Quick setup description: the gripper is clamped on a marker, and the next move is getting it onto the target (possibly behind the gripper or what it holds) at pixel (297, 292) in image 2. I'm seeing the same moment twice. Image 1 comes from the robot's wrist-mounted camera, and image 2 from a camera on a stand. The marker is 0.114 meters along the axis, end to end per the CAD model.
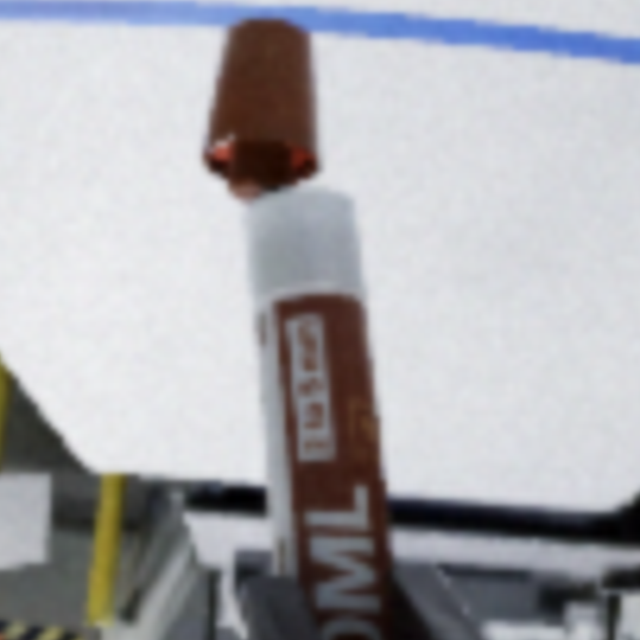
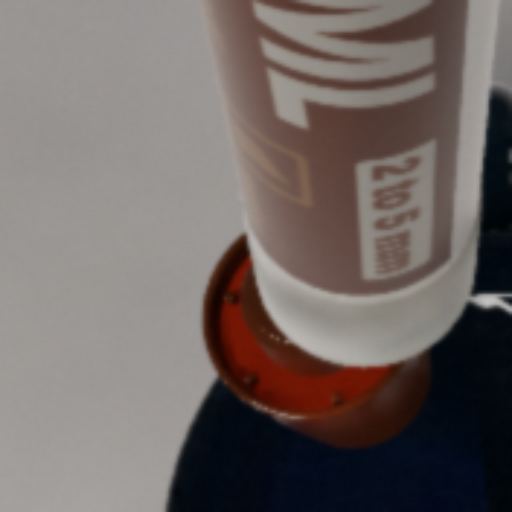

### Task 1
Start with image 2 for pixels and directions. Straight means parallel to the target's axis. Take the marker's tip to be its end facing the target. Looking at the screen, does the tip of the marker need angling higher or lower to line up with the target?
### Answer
Higher
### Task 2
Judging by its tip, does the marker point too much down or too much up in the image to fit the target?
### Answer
down
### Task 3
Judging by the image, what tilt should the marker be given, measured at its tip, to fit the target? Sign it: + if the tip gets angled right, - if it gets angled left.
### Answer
9°
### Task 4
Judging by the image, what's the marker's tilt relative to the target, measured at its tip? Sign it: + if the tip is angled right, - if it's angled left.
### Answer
-9°
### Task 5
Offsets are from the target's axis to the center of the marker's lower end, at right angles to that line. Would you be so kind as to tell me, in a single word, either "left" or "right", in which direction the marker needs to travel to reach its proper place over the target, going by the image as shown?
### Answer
left
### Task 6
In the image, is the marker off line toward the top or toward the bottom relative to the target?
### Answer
Toward the top
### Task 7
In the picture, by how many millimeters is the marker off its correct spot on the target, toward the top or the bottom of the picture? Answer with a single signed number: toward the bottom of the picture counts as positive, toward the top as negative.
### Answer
-2 mm
